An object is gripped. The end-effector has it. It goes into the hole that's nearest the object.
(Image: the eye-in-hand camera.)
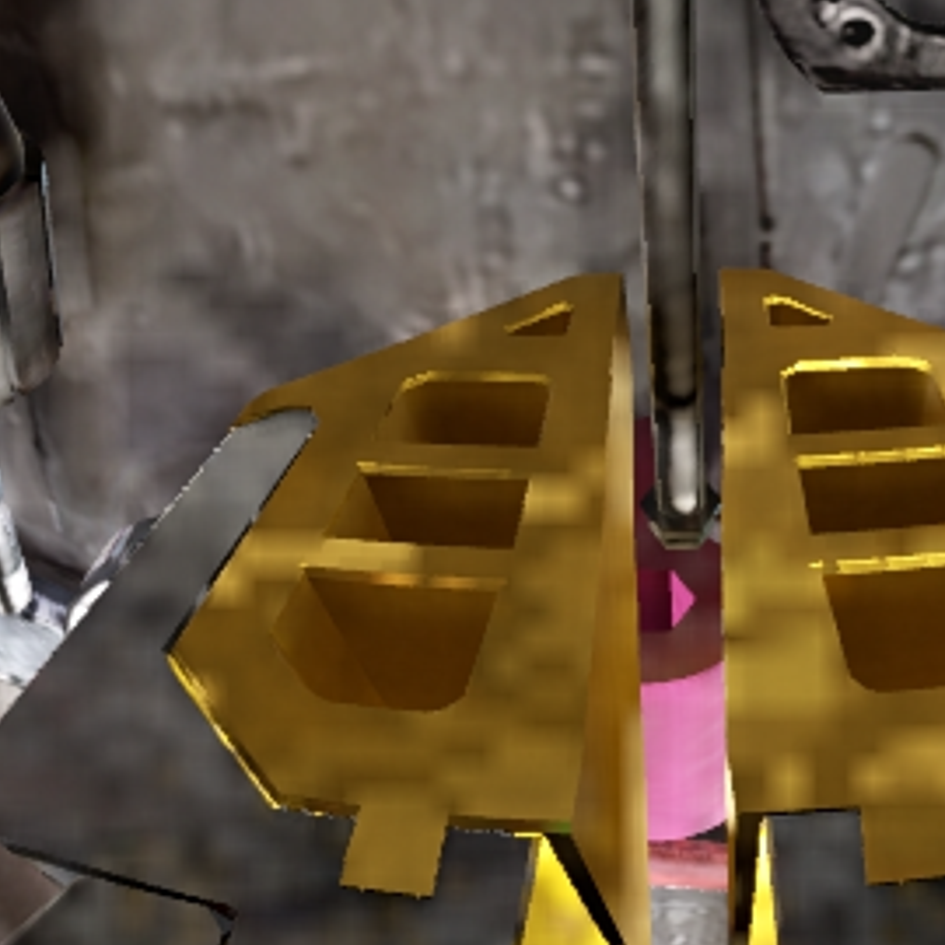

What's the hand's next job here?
Swing the object's tail end 10 degrees away from the camera, pivoting on its leading end. Move the object 4.5 mm left and 1.5 mm toward the camera. Then push it straight in.
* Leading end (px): (682,526)
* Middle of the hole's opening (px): (644,599)
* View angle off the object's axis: 37 degrees
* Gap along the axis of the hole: 10.2 mm
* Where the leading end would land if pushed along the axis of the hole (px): (684,589)
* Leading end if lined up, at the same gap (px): (640,537)
